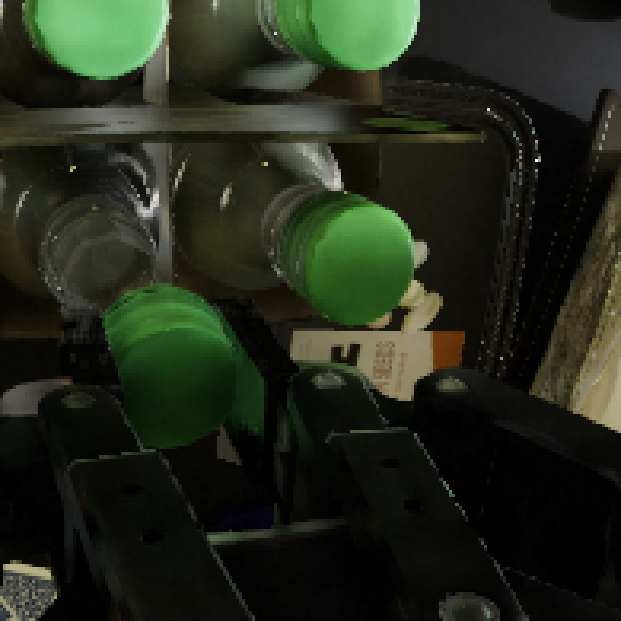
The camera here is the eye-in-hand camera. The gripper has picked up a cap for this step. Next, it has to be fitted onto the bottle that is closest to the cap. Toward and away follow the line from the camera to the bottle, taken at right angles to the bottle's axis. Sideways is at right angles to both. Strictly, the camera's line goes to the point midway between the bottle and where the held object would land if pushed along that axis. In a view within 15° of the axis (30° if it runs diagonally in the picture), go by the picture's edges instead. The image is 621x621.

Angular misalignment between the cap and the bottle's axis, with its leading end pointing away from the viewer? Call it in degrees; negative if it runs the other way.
-8
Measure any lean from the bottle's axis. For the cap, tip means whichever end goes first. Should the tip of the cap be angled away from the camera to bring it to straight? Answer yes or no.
yes
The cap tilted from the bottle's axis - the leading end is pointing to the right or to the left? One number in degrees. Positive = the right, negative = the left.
5
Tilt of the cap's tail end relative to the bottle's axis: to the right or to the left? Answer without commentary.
left
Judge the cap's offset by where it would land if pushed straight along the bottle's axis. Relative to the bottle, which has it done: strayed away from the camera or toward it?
away
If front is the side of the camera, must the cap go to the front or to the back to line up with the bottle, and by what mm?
To the front, 13.1 mm.
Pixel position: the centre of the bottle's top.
(112, 282)
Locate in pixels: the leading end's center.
(155, 343)
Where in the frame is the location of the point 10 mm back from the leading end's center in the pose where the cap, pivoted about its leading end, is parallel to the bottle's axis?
(166, 361)
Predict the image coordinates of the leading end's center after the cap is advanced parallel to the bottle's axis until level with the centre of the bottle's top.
(150, 333)
